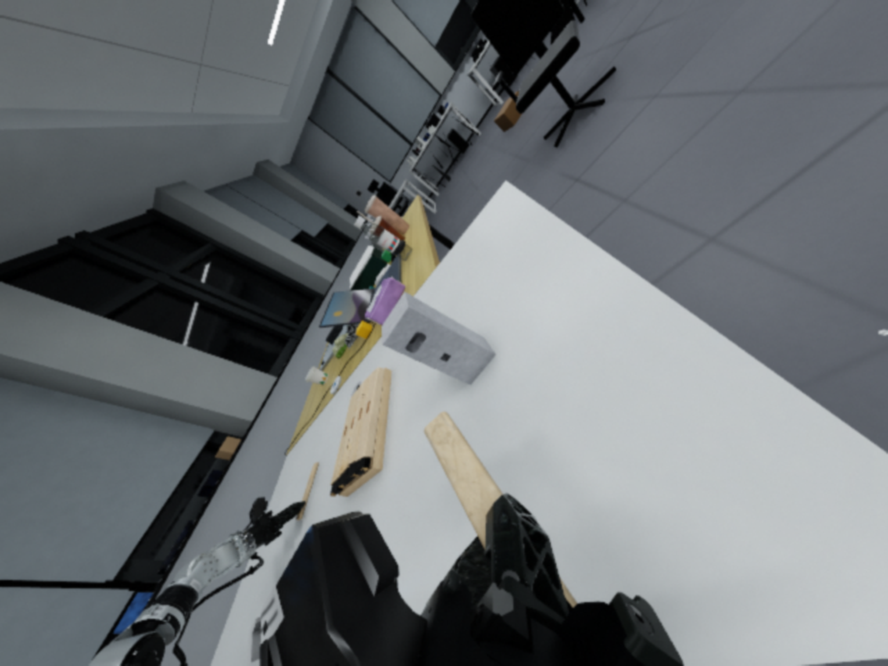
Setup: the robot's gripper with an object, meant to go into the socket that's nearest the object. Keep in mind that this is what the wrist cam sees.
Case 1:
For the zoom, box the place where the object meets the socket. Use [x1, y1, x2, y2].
[300, 260, 630, 590]
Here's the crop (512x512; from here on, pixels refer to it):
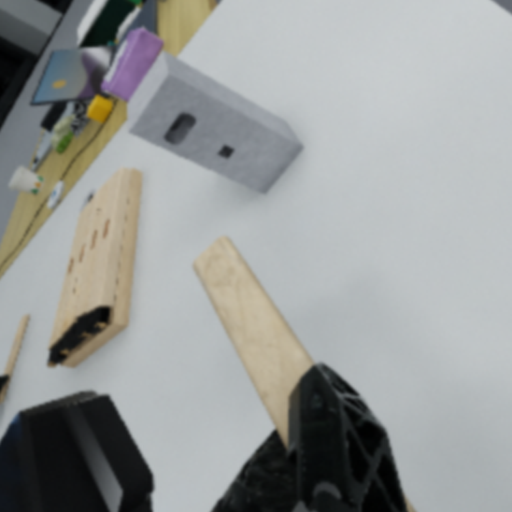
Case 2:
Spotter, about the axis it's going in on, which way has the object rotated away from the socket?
Clockwise
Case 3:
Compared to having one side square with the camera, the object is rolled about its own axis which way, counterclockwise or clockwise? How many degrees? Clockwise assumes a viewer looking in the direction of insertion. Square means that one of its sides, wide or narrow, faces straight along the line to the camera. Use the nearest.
counterclockwise, 14°
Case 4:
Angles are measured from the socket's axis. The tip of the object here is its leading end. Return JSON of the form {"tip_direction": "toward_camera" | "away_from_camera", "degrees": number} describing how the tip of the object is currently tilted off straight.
{"tip_direction": "away_from_camera", "degrees": 2}
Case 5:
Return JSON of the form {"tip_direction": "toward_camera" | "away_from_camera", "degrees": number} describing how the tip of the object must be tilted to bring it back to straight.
{"tip_direction": "toward_camera", "degrees": 2}
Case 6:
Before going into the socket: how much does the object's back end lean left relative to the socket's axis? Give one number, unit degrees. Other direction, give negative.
-12
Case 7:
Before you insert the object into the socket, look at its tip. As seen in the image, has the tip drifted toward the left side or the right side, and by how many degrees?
The left side, 12 degrees
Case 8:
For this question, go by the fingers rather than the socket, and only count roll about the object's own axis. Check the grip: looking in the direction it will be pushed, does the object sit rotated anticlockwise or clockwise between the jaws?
It sits rotated clockwise between the jaws.
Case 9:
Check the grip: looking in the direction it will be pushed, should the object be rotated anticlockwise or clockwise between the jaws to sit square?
It should be rotated anticlockwise between the jaws.
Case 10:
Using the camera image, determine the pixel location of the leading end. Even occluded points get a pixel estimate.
[211, 252]
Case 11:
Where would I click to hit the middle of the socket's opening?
[180, 129]
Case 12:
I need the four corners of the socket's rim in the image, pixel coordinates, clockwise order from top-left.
[181, 110], [198, 119], [178, 147], [161, 139]
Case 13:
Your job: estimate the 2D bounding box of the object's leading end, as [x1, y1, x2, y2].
[191, 234, 230, 269]
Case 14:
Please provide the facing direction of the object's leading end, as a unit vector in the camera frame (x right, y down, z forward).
[-0.41, -0.38, 0.83]
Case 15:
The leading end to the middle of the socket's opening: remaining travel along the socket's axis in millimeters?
Hard to tell from this far: roughly 111 to 146 mm. A closer look would help.
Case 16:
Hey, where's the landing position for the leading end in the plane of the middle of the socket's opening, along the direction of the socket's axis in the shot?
[179, 129]
